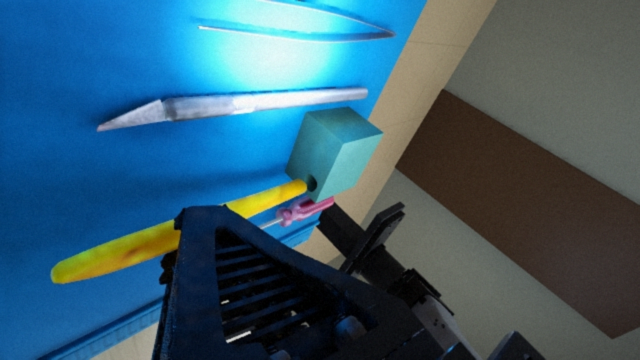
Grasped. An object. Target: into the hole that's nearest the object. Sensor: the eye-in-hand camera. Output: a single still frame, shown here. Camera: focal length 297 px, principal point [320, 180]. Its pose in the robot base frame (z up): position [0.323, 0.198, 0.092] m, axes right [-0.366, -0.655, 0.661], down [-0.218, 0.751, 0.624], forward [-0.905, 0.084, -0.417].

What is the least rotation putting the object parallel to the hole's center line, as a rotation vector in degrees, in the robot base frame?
[-4, 6, 8]
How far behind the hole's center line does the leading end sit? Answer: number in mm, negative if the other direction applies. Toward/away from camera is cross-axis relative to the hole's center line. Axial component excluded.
0
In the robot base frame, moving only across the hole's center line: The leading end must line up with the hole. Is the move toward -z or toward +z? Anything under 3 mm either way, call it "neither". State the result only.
neither
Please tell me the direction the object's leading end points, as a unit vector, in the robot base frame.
[-0.89, -0.44, -0.12]
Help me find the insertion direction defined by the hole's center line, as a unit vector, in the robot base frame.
[-0.82, -0.57, 0.00]
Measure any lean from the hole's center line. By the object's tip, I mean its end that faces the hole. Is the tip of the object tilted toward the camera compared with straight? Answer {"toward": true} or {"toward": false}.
{"toward": false}
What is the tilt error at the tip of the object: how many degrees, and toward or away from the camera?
11° away from the camera
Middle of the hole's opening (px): [310, 182]
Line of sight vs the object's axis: 39°
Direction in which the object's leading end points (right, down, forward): [0.54, -0.21, 0.82]
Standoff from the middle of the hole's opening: 6 mm
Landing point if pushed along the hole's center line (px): [310, 182]
